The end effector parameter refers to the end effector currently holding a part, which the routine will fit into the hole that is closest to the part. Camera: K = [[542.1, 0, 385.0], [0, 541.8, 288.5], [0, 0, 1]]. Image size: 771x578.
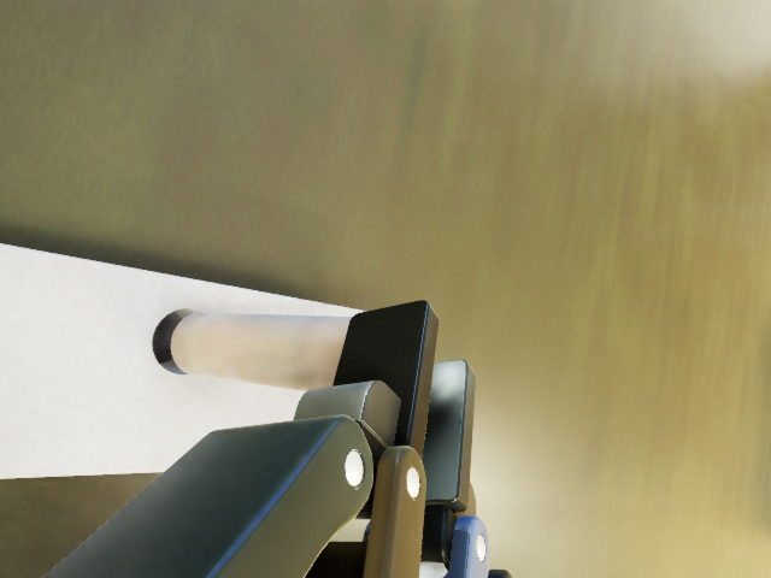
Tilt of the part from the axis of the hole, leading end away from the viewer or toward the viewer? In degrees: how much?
Toward, 13 deg
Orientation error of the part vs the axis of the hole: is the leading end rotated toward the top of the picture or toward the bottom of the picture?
Down
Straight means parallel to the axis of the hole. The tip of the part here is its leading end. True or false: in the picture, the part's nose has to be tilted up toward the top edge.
True
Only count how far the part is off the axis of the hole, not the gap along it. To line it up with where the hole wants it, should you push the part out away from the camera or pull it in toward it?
Pull in
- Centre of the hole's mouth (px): (186, 341)
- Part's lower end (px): (198, 343)
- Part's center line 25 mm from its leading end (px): (245, 347)
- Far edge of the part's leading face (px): (224, 349)
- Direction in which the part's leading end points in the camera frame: [-0.80, 0.01, 0.59]
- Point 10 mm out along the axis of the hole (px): (197, 343)
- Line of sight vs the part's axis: 35 deg
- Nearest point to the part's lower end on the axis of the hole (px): (189, 342)
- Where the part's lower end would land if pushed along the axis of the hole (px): (195, 342)
